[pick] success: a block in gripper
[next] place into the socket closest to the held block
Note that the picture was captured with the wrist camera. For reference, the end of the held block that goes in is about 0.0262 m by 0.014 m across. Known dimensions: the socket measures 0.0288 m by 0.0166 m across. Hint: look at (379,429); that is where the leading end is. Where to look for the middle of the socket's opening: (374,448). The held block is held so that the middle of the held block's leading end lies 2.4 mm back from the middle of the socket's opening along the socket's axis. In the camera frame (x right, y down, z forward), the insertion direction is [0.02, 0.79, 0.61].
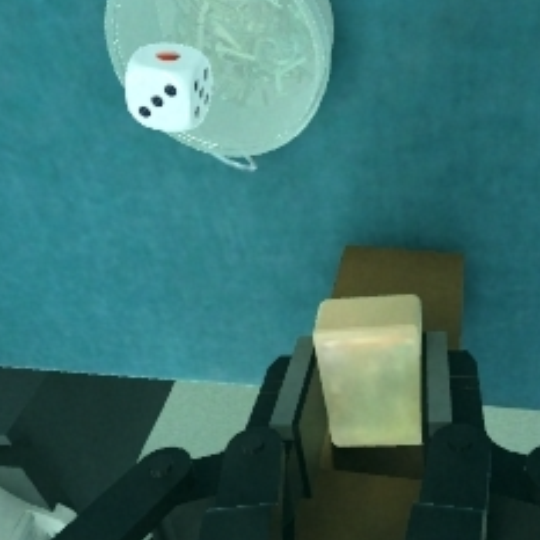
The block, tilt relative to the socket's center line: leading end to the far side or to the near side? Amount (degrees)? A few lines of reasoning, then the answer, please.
If it were straight, the block would be seen about 37° from end-on
It's seen about 41° from end-on
Its back end leans 41 - 37 = 4° to the far side, so its leading end points to the near side
Final answer: 4 deg to the near side

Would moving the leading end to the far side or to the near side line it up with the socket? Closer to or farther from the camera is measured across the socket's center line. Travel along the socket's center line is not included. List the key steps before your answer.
Leading end at (379,429), socket at (374,448)
Gap along the axis ≈ 2.4 mm
Pushed straight in, it lands at (379,434)
Its miss has a component of 13.9 px to the far side
Scale that way ≈ 3.0 px/mm
Offset = 13.9 / 3.0 = 4.6 mm
Final answer: near side

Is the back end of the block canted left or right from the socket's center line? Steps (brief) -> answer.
Leading end at (379,429)
30 mm back along its center line: (369,350)
If it were straight, that would be at (379,356)
The difference has a component of 9.8 px left
At about 3.9 px/mm, that's 9.8 / 3.9 = 2.5 mm
Its back end leans asin(2.5 / 30) = 5° that way, so its leading end points right
Final answer: left

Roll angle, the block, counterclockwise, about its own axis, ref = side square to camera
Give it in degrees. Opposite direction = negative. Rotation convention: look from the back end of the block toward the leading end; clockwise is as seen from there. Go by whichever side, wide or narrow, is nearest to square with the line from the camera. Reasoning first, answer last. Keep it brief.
Across its leading end, its midline runs from (335,429) to (424,429)
Square to the camera, that would run from (335,434) to (424,423)
So it's rolled about 9° clockwise
Final answer: -9
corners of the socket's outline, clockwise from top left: (329,418), (428,429), (423,480), (317,468)
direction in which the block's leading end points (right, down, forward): [0.11, 0.83, 0.54]
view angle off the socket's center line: 35 deg
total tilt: 6 deg
